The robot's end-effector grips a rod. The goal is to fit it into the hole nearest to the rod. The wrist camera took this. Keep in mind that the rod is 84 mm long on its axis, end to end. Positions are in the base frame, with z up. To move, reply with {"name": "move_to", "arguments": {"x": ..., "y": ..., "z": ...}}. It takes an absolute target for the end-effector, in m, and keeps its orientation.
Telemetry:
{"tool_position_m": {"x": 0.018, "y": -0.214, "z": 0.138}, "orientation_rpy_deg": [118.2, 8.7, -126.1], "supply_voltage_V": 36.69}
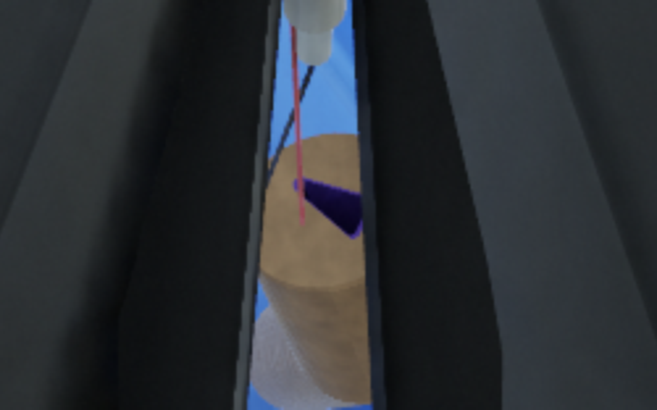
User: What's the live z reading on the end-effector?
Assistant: 0.138
